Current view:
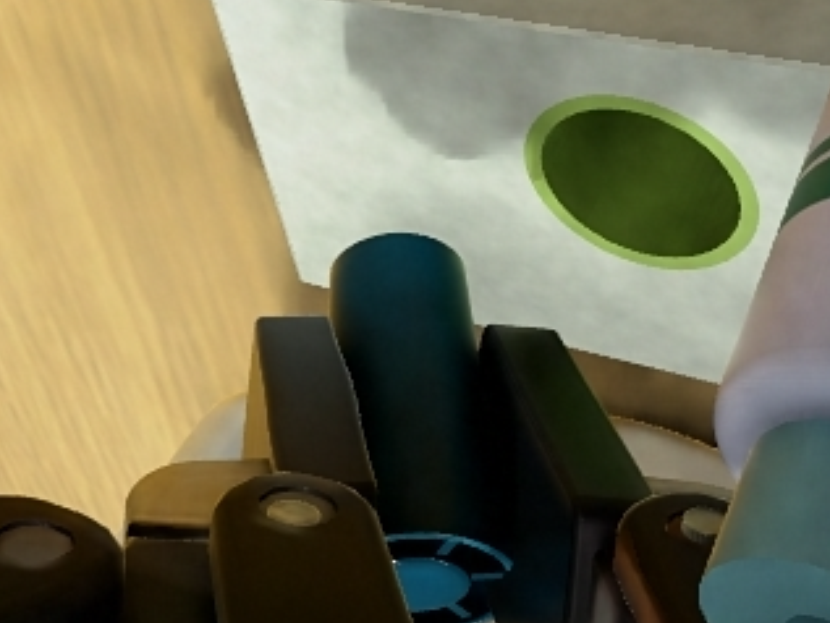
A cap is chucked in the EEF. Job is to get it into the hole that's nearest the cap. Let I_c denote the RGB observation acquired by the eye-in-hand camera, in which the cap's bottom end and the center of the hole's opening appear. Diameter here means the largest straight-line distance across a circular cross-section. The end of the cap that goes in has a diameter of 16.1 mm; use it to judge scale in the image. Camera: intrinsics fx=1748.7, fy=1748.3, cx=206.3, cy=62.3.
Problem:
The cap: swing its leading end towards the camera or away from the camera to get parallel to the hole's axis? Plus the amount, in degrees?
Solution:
towards, 8°

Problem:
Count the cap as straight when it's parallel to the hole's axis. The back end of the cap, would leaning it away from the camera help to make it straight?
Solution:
Yes

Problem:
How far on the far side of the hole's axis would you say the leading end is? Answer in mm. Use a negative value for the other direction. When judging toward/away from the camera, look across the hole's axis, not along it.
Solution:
+10

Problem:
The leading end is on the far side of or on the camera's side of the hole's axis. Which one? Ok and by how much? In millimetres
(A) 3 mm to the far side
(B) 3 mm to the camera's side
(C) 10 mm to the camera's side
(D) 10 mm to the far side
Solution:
D

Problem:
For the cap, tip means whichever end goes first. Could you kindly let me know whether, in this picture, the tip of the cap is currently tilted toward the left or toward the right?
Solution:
The tip is tilted toward the left.
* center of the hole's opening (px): x=638, y=185
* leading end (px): x=397, y=273
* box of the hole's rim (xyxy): [541, 108, 740, 257]
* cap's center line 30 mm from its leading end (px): x=413, y=534
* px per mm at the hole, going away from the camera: 6.4
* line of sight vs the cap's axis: 51°
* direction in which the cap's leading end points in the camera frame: [0.03, -0.70, 0.72]
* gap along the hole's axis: 17 mm
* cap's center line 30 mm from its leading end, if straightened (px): x=263, y=507
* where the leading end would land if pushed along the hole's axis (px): x=462, y=159
